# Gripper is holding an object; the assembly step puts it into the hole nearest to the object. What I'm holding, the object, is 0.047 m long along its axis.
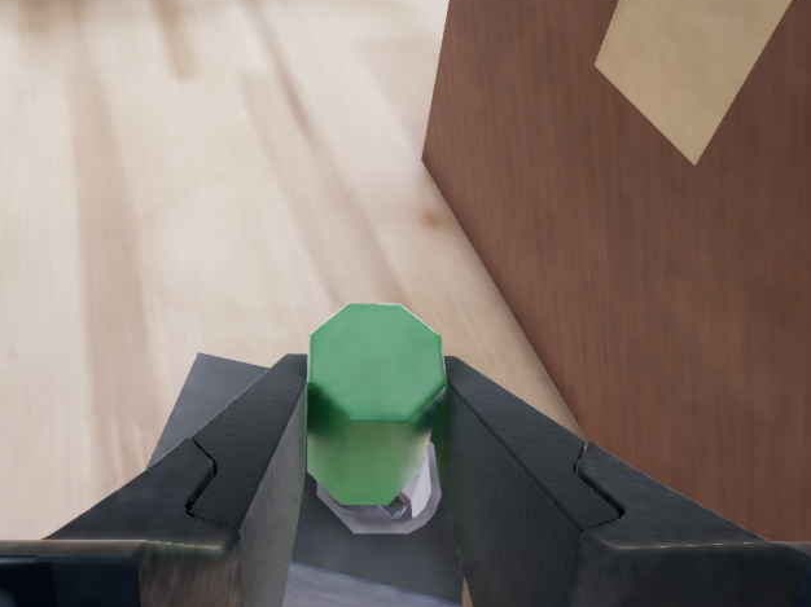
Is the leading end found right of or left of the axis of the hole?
left
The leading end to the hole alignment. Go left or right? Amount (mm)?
3.6 mm right
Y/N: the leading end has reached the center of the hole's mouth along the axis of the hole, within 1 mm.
yes
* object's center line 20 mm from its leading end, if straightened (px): (365,434)
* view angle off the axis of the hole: 24°
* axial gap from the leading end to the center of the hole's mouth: 0.6 mm
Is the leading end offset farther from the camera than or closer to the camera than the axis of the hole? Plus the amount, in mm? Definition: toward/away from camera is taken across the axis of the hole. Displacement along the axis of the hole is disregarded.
3.1 mm closer
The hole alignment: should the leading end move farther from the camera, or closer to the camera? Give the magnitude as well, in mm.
3.1 mm farther
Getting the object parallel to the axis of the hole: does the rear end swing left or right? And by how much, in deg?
0°
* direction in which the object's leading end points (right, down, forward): [-0.05, 0.66, 0.75]
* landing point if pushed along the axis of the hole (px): (357,480)
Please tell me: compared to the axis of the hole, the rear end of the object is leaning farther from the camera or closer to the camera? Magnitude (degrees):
1° closer
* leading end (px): (358,479)
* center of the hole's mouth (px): (378,470)
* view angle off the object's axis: 21°
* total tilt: 1°
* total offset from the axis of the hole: 4.8 mm
